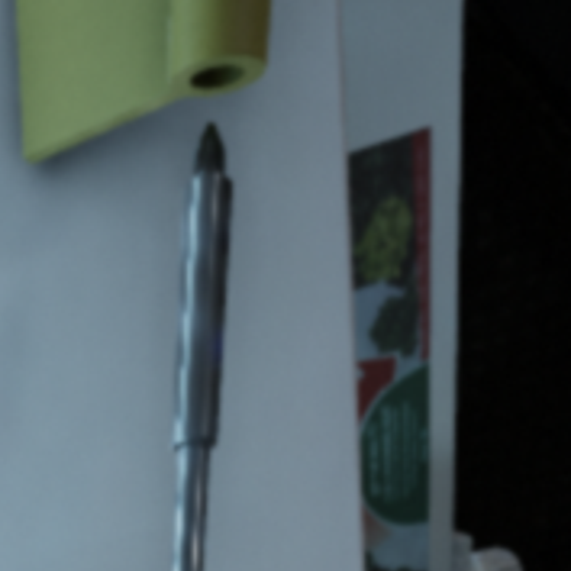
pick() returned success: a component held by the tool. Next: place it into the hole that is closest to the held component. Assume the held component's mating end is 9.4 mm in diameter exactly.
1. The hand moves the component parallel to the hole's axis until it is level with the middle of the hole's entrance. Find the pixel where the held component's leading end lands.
[213, 78]

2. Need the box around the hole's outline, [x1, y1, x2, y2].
[189, 65, 244, 88]

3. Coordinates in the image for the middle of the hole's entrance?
[216, 77]

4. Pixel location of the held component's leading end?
[211, 123]

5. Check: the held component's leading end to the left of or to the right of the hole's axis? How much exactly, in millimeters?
left, 0.6 mm

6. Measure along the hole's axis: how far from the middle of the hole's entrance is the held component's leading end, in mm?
6.4 mm

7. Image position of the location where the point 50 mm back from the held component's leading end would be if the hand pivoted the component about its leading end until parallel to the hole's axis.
[198, 416]

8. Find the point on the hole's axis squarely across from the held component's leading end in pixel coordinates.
[214, 122]

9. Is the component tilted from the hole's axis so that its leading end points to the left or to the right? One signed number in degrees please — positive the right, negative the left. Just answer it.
+1

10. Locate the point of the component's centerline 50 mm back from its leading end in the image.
[196, 400]

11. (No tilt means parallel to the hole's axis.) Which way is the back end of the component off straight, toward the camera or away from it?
Toward the camera, by 19°.

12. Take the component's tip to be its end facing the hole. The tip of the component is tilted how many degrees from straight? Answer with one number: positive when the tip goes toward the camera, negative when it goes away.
-19°
